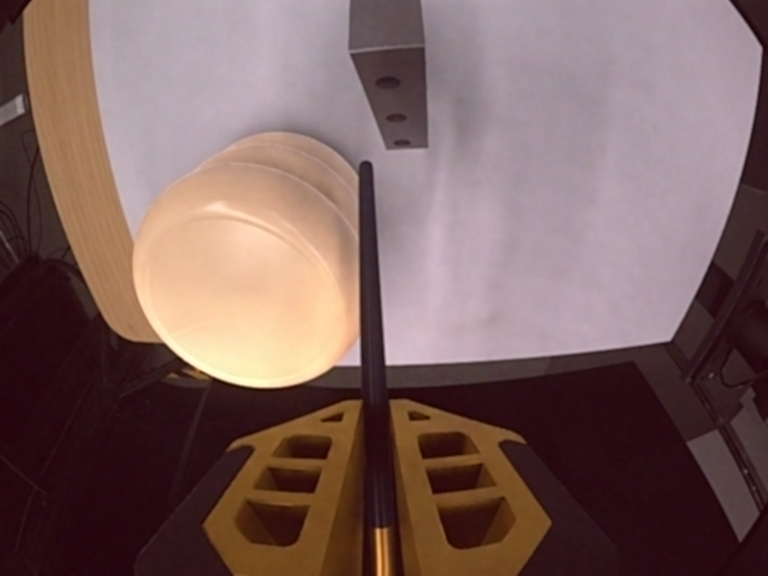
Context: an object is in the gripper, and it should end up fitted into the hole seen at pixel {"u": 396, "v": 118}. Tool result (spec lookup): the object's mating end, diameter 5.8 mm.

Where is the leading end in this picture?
(365, 161)
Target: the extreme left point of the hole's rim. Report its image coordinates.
(385, 118)
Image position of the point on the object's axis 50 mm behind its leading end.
(371, 330)
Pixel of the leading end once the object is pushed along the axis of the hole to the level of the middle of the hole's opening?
(365, 121)
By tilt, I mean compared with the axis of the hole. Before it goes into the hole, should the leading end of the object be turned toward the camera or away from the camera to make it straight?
toward
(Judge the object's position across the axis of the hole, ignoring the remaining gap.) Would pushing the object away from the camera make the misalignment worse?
Yes
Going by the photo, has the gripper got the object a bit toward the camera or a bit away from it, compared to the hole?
A bit away from the camera, 2.0 mm.
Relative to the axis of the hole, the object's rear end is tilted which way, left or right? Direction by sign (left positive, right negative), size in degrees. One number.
-1
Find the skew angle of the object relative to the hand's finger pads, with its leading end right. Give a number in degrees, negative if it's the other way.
0
